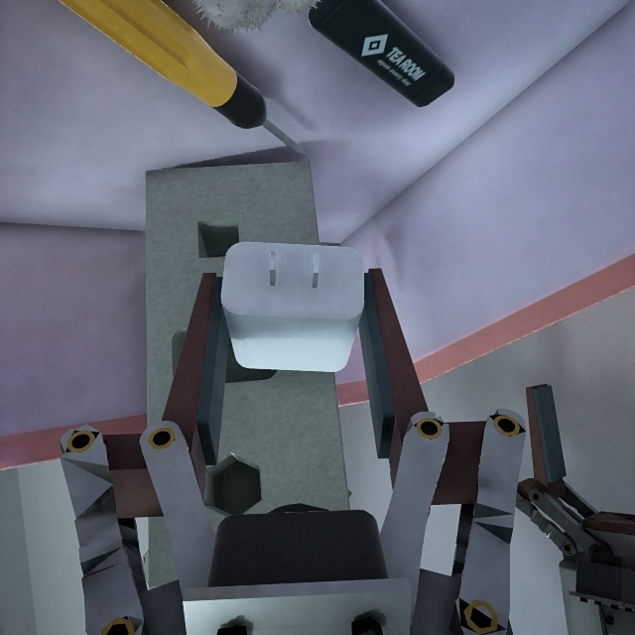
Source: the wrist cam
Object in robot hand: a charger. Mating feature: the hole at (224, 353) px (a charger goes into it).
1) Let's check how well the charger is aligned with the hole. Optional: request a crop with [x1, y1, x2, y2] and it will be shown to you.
[130, 110, 480, 460]
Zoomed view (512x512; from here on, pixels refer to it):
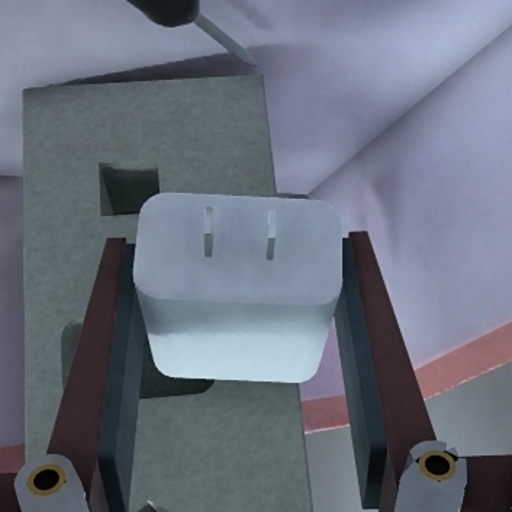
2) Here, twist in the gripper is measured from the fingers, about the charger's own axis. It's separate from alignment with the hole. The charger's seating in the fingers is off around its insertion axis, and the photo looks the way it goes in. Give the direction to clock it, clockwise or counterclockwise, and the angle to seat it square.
counterclockwise, 4°
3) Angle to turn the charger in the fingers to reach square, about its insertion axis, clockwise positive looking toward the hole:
-4°
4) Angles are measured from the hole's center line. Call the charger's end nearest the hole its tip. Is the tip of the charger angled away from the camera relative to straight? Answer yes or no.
no
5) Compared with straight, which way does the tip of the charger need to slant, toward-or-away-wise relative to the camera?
Away from the camera
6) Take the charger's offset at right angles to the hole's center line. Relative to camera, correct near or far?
Far
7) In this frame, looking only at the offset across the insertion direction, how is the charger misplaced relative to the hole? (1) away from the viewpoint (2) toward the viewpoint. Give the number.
2
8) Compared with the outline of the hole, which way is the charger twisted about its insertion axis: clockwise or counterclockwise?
It's twisted clockwise.
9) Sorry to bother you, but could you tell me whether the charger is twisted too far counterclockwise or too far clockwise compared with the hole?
Clockwise
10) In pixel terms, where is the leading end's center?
(237, 336)
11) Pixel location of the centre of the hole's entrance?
(138, 355)
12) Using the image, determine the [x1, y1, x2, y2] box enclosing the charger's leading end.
[151, 289, 319, 385]
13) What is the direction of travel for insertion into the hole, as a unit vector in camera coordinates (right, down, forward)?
[-0.06, 0.32, 0.95]
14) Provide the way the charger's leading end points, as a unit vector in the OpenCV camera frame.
[-0.05, 0.41, 0.91]
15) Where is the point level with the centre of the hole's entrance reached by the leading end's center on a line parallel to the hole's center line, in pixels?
(236, 358)
